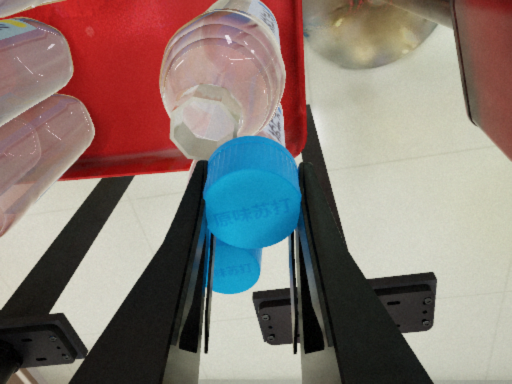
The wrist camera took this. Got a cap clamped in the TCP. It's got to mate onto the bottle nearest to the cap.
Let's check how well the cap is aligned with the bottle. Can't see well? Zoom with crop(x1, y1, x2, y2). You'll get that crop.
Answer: crop(130, 20, 380, 270)
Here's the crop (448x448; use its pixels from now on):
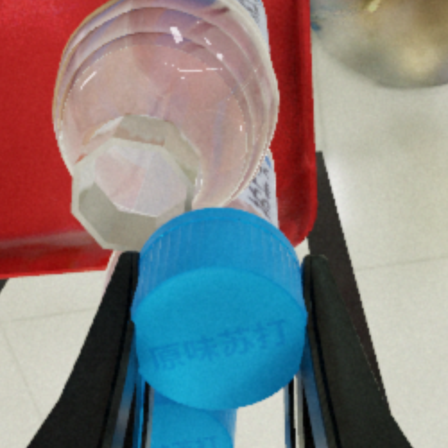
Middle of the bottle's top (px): (131, 199)
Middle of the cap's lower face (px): (217, 282)
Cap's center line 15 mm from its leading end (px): (218, 330)
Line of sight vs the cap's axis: 32.3°
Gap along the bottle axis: 15 mm
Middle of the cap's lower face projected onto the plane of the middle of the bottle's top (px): (220, 246)
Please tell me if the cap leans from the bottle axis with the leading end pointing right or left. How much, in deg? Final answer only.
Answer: Left, 3.6°
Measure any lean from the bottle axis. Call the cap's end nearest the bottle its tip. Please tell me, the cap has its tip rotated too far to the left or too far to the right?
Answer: Too far to the left.
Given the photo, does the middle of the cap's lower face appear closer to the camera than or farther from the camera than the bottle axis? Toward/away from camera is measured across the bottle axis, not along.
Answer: Farther
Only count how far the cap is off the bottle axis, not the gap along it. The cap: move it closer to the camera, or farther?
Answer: Closer
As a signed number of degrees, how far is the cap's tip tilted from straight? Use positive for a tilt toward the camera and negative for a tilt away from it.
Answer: +1.8°
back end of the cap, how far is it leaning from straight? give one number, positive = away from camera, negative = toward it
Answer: +1.8°
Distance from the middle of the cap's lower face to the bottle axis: 20 mm
